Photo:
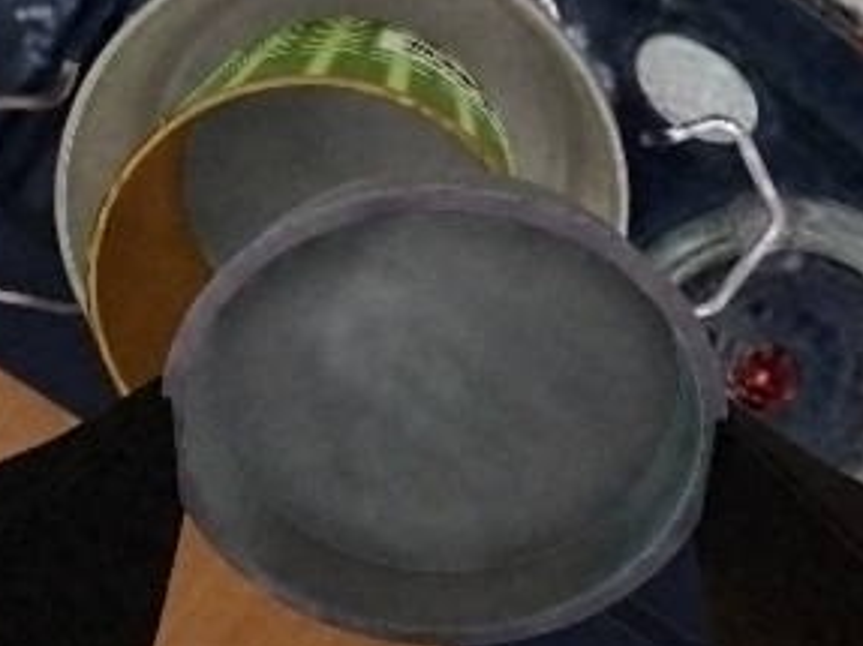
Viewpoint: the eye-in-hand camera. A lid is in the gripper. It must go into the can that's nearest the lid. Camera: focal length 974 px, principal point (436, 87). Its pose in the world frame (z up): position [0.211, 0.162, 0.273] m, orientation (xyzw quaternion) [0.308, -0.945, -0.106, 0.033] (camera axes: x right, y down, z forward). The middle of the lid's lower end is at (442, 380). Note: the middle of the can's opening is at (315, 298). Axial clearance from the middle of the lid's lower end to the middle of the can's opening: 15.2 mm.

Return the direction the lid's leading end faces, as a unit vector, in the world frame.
[0.07, -0.13, -0.99]

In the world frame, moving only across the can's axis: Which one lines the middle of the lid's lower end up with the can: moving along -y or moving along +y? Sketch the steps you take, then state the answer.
Move right ≈ -17.7 mm, along [-0.88, -0.47, 0.00]
Move farther from the camera ≈ -1.4 mm, along [-0.47, 0.88, 0.00]
y: -17.7 × -0.47 + -1.4 × 0.88 = 7.1 mm
Answer: +y

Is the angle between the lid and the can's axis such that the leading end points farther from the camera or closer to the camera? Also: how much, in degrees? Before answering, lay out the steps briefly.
If it were straight, the lid would be seen about 30° from end-on
It's seen about 38° from end-on
Its rear end leans 38 - 30 = 8° farther from the camera, so its leading end points closer to the camera
Answer: 8° closer

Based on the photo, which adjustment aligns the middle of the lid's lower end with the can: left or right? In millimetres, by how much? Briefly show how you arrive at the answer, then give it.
Leading end at (442, 380), can at (315, 298)
Gap along the axis ≈ 15.2 mm
Pushed straight in, it lands at (441, 324)
Its miss has a component of 128.5 px right
Scale that way ≈ 7.27 px/mm
Offset = 128.5 / 7.27 = 17.7 mm
Answer: 17.7 mm left

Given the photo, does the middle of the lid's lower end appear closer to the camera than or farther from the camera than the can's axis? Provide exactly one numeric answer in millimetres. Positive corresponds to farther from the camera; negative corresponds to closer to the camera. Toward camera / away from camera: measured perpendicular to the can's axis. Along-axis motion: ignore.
1.4

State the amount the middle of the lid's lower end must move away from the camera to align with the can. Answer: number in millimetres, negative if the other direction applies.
-1.4

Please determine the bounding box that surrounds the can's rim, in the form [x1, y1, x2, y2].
[95, 84, 534, 492]

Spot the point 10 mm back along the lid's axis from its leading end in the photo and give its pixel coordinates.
(440, 437)

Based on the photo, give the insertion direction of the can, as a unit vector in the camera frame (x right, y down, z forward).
[0.00, -0.22, 0.98]

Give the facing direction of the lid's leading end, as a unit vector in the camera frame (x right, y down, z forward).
[0.02, -0.36, 0.93]

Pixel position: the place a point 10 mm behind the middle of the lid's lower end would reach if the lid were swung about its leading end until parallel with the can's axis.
(442, 426)

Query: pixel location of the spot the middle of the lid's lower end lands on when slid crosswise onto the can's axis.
(300, 352)
